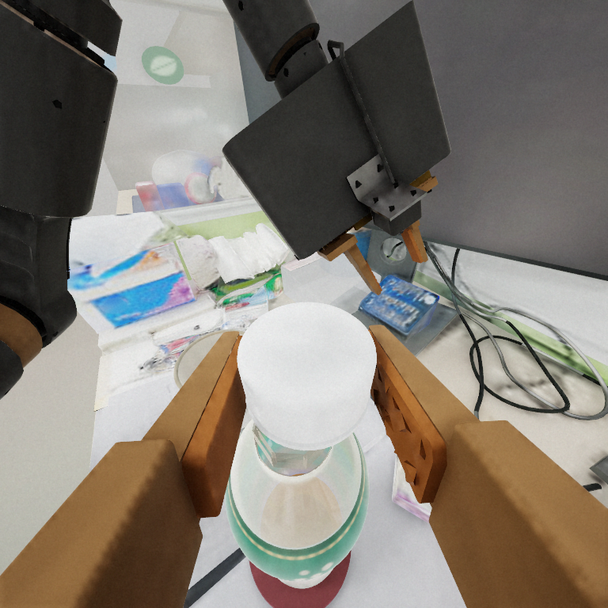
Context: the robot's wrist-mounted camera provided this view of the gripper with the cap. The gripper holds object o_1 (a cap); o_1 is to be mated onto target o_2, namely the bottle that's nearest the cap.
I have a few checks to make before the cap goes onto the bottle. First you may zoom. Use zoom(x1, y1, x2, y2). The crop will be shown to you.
zoom(190, 300, 440, 550)
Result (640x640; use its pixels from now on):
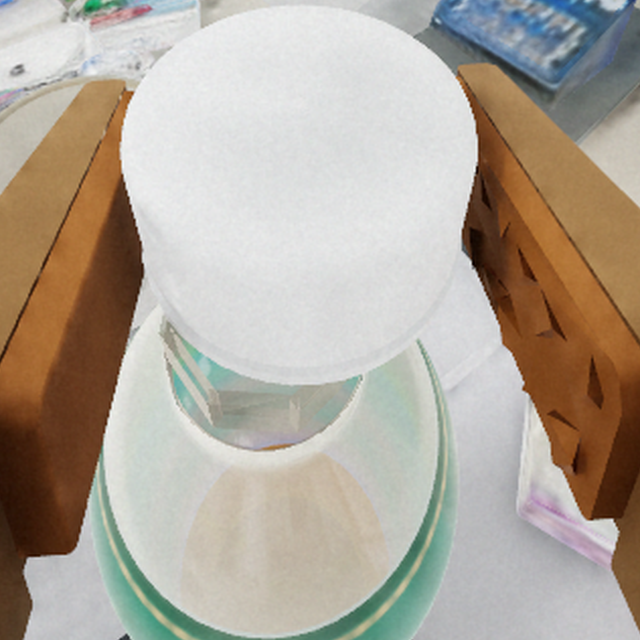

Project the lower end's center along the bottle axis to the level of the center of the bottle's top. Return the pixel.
(300, 310)

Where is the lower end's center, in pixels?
(300, 216)

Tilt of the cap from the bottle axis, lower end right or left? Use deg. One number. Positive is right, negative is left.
1

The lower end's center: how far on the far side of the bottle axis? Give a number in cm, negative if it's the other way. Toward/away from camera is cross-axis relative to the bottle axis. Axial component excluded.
-0.2

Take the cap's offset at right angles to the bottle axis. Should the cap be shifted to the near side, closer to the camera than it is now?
No

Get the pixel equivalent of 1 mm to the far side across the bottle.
8.2

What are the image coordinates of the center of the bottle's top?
(262, 297)

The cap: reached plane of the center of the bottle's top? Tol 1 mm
no

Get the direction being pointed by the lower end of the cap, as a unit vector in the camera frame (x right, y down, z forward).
[0.02, 0.79, 0.62]

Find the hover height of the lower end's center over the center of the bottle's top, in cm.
2.0 cm
